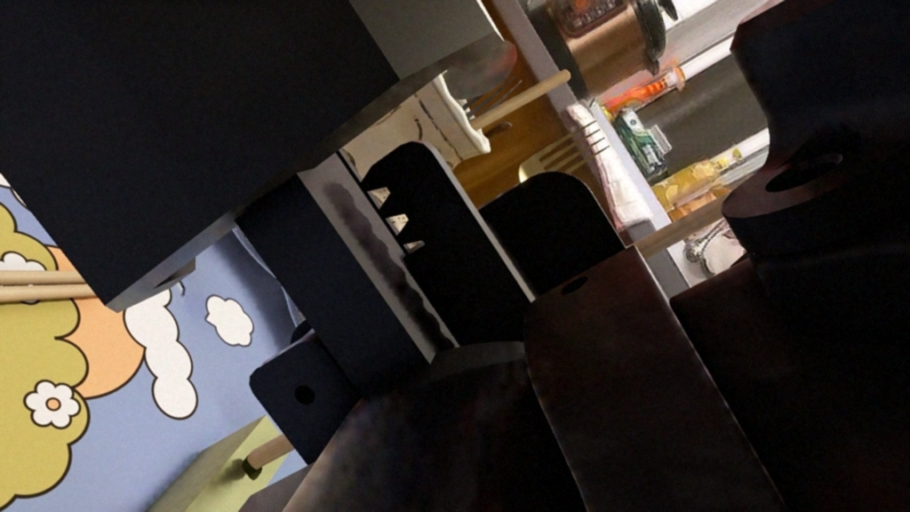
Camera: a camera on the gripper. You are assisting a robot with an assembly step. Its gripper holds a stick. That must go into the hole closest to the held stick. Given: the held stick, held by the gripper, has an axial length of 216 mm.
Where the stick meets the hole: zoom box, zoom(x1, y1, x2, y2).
zoom(200, 410, 300, 510)
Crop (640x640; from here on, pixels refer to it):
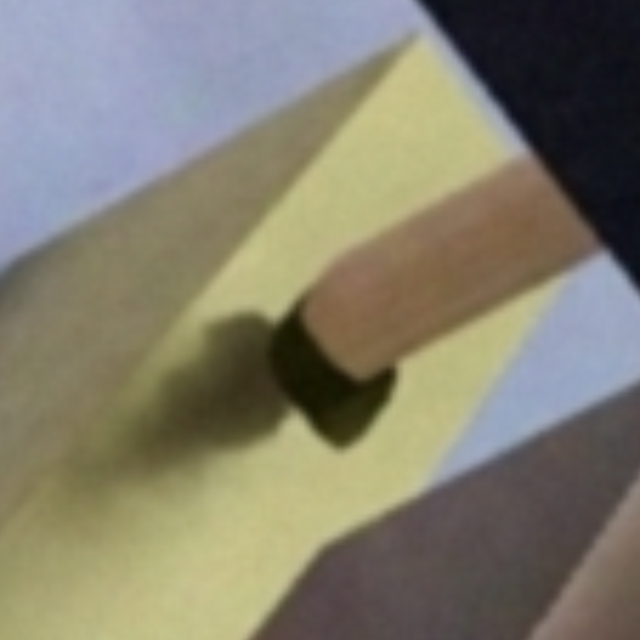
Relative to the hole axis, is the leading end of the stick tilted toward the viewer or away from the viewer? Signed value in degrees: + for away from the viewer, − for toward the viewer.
5
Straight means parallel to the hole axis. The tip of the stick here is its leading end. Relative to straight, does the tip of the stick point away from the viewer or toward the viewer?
away
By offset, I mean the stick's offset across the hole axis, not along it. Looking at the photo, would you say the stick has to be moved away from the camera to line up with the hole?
Yes
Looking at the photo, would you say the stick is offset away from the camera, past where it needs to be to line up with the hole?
No
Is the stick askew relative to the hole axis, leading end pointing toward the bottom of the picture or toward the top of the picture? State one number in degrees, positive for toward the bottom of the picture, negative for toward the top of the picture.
0
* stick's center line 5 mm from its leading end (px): (408, 286)
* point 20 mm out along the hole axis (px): (596, 221)
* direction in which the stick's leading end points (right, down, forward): [-0.81, 0.49, 0.31]
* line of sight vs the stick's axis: 45°
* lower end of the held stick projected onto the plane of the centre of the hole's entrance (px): (270, 360)
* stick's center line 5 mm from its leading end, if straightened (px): (413, 282)
